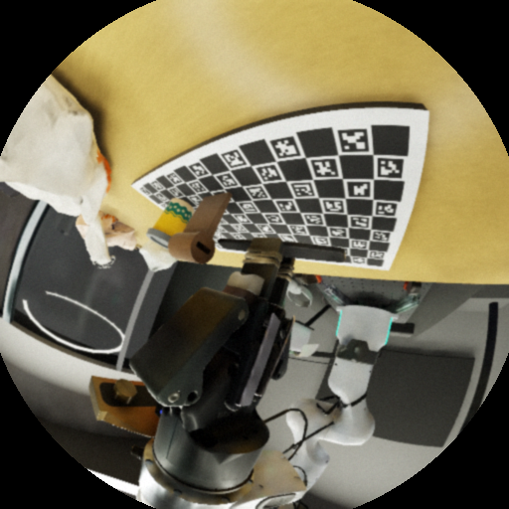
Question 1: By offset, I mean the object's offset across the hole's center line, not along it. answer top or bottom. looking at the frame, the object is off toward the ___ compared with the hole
top
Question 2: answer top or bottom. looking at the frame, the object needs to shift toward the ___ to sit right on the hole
bottom
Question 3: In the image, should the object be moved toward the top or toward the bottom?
Bottom
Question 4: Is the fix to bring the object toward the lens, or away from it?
Toward the lens, 18 mm.
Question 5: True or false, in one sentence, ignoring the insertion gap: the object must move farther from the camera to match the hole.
False, it must not move farther from the camera.
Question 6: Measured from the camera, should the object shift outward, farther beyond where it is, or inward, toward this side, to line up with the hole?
Inward
